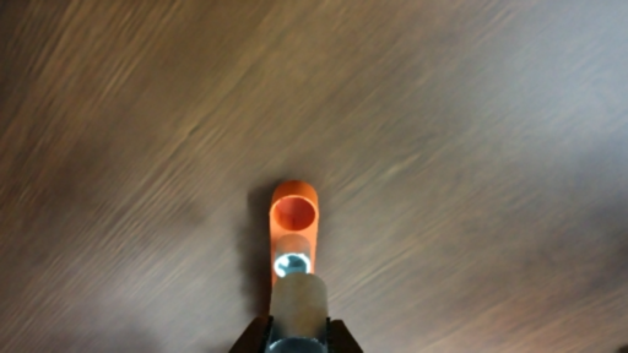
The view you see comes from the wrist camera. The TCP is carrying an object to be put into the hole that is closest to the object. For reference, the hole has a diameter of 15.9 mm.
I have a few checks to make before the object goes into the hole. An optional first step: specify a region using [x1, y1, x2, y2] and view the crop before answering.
[160, 103, 410, 353]
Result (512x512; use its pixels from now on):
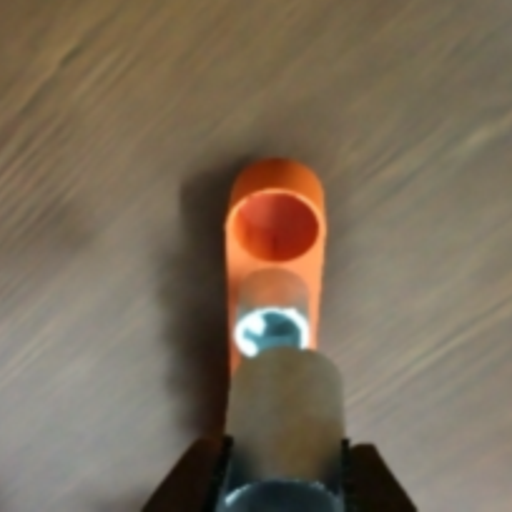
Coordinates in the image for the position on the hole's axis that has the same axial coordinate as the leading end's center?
(265, 395)
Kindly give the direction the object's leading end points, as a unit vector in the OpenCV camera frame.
[-0.01, -0.51, 0.86]
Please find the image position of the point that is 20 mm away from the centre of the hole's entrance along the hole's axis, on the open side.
(270, 300)
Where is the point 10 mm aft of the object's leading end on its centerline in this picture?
(285, 443)
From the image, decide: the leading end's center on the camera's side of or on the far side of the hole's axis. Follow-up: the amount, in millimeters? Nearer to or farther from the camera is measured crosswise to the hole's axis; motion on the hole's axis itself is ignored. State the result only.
2.4 mm to the camera's side
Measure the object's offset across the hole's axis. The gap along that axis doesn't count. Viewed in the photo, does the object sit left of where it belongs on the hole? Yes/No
No
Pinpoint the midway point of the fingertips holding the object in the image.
(284, 484)
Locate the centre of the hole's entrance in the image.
(275, 228)
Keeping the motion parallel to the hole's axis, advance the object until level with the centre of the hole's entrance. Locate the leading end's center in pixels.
(292, 218)
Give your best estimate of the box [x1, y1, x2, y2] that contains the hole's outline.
[232, 193, 318, 262]
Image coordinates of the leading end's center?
(287, 383)
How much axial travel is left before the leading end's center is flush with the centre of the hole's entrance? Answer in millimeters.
39.8 mm
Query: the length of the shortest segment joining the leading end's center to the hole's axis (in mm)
3.9
